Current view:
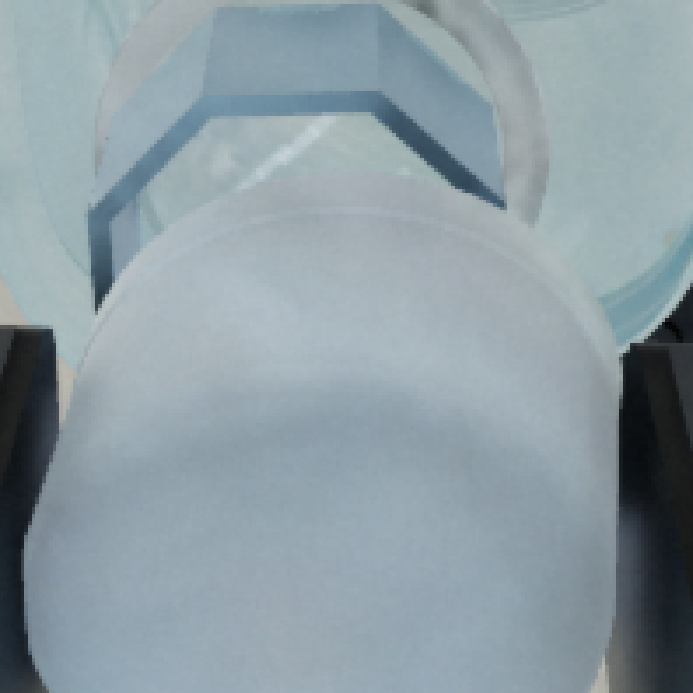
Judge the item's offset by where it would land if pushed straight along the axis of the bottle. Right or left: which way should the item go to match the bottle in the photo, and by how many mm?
Left, 3.1 mm

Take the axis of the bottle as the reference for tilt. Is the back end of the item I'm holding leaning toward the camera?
No.

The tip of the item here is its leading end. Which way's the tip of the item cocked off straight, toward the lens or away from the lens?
Toward

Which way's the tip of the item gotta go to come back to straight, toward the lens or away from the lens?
Away

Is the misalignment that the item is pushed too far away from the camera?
Yes

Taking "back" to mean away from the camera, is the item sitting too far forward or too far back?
too far back

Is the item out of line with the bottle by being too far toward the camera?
No
